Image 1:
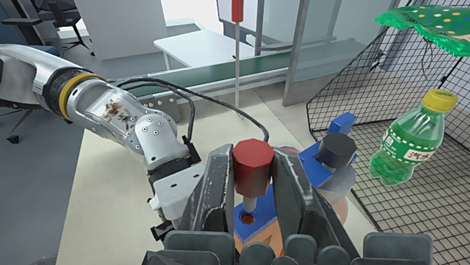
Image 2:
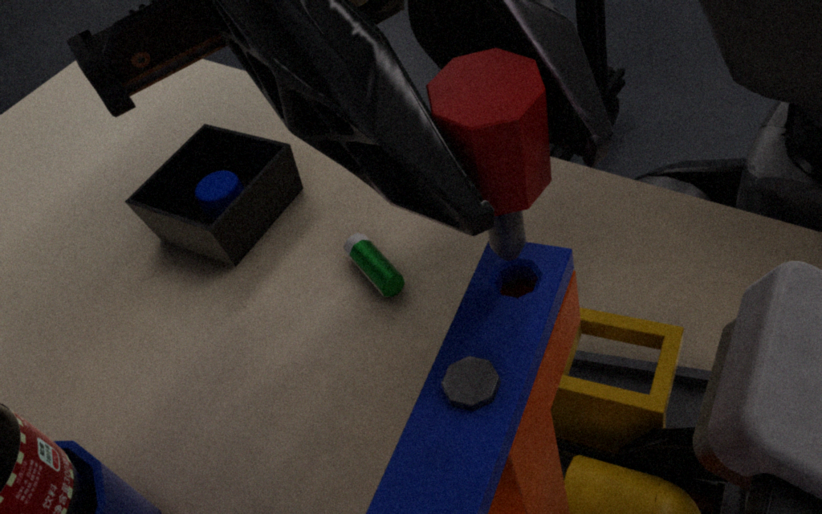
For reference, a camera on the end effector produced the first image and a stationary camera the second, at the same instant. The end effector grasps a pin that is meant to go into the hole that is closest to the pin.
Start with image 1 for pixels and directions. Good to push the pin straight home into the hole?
Not yet. Tilt the pin's top 5° toward the camera, pivoting on its bottom. Then guide it straight in.
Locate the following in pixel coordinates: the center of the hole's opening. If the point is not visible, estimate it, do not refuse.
(247, 216)
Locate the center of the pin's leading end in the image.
(248, 209)
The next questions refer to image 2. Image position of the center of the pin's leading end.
(509, 253)
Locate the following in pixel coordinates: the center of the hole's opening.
(515, 277)
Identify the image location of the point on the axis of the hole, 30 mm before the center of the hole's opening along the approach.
(493, 168)
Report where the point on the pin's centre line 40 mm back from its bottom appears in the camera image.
(485, 96)
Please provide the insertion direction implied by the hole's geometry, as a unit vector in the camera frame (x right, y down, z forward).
[0.23, 0.65, 0.72]
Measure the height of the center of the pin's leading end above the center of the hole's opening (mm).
8 mm
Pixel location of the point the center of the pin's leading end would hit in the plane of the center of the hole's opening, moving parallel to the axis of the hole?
(514, 277)
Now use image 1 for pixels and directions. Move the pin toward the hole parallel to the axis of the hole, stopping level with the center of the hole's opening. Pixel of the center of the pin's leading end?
(248, 216)
